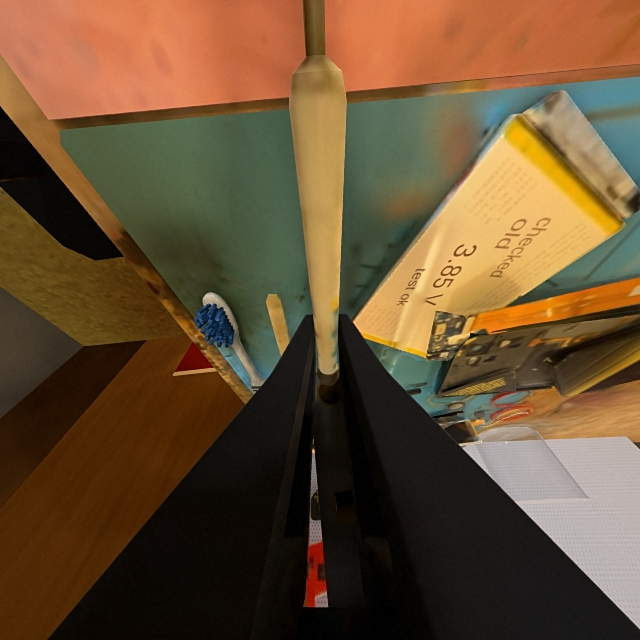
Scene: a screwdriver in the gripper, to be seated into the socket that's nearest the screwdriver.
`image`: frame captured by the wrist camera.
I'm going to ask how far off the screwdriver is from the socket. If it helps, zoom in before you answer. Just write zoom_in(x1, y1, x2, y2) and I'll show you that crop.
zoom_in(260, 300, 380, 420)
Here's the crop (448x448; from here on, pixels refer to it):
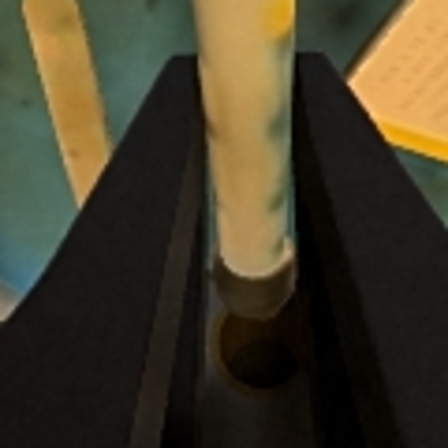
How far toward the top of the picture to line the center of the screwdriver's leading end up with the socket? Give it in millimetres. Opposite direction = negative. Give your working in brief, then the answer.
Leading end at [254, 290], socket at [261, 341]
Gap along the axis ≈ 3.7 mm
Pushed straight in, it lands at [254, 298]
Its miss has a component of 43.5 px toward the top of the picture
Scale that way ≈ 7.1 px/mm
Offset = 43.5 / 7.1 = 6.1 mm
Answer: -6.1
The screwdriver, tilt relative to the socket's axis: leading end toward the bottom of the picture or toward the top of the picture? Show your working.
Leading end at [254, 290]
50 mm back along its center line: [244, 57]
If it were straight, that would be at [243, 108]
The difference has a component of 52.8 px toward the top of the picture
At about 9.71 px/mm, that's 52.8 / 9.71 = 5.4 mm
Its back end leans asin(5.4 / 50) = 6° that way, so its leading end points toward the bottom of the picture
Answer: Down
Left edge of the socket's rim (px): [217, 342]
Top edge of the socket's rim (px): [260, 297]
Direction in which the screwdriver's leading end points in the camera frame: [0.05, 0.64, 0.76]
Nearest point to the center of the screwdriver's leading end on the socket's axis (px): [261, 335]
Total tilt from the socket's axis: 6°
